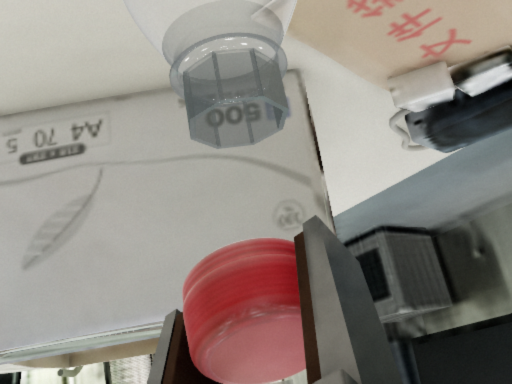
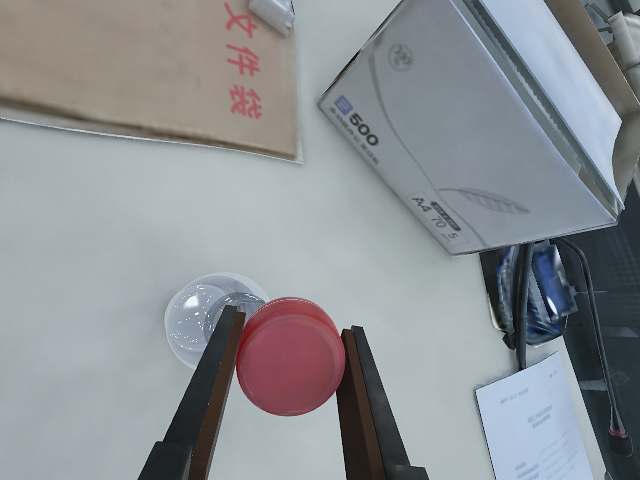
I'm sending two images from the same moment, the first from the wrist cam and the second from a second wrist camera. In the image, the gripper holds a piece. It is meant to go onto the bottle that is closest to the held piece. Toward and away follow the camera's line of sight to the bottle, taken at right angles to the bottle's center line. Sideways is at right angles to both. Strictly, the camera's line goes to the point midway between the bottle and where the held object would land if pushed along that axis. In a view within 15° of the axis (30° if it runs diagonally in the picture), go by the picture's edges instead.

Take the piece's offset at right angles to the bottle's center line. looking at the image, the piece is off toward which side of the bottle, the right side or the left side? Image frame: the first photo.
the left side
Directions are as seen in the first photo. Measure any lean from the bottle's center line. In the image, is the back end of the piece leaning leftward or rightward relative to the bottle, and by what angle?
Rightward, 3°
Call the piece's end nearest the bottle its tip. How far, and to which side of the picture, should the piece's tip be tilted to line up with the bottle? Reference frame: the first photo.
3° to the right
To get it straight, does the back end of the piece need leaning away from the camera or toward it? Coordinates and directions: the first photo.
Away from the camera
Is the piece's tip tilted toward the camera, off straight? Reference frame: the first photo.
No.
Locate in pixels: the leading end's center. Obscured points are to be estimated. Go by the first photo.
(251, 282)
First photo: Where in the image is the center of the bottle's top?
(238, 124)
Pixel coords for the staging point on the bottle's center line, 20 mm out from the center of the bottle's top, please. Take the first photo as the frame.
(251, 195)
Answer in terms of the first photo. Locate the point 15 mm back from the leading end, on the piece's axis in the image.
(264, 340)
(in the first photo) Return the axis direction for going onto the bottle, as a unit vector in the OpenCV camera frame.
[-0.18, -0.91, 0.36]
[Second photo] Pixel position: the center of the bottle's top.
(250, 328)
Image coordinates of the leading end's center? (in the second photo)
(289, 342)
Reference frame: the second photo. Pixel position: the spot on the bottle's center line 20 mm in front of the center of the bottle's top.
(263, 331)
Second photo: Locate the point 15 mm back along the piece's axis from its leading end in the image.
(291, 363)
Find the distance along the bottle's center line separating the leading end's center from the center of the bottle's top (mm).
41.3 mm
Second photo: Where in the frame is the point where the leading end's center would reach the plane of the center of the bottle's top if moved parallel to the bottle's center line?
(257, 333)
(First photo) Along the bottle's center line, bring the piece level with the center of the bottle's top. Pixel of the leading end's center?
(223, 127)
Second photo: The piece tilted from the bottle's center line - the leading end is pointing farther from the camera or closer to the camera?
Farther
